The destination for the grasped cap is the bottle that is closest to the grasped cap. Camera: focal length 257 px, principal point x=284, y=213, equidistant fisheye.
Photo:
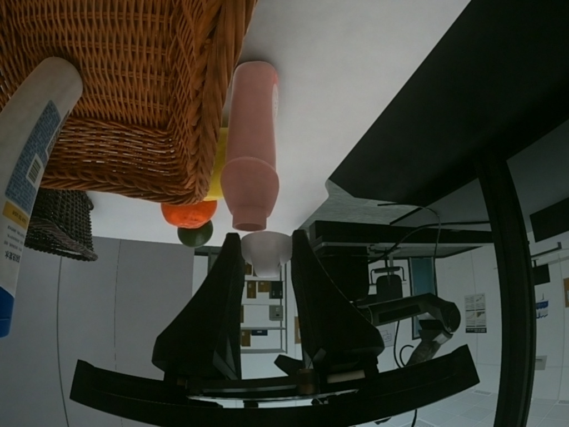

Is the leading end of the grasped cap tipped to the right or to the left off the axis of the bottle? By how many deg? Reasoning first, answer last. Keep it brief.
Leading end at x=267, y=240
10 mm back along its center line: x=267, y=258
If it were straight, that would be at x=267, y=259
The difference has a component of 0.1 px to the left
At about 1.92 px/mm, that's 0.1 / 1.92 = 0.1 mm
Its rear end leans asin(0.1 / 10) = 1° that way, so its leading end points to the right
So: Right, 1°
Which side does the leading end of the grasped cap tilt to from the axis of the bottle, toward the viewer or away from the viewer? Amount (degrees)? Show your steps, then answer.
If it were straight, the grasped cap would be seen about 77° from end-on
It's seen about 68° from end-on
Its rear end leans 77 - 68 = 9° toward the viewer, so its leading end points away from the viewer
So: Away, 9°
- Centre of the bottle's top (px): x=249, y=227
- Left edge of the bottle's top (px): x=232, y=227
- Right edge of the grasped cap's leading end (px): x=293, y=241
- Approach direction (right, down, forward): [-0.01, -0.94, 0.33]
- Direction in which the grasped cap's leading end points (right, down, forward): [-0.02, -0.88, 0.47]
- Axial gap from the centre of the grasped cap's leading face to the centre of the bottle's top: 8.1 mm
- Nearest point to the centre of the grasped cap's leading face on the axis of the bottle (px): x=248, y=241
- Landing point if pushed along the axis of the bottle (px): x=267, y=226
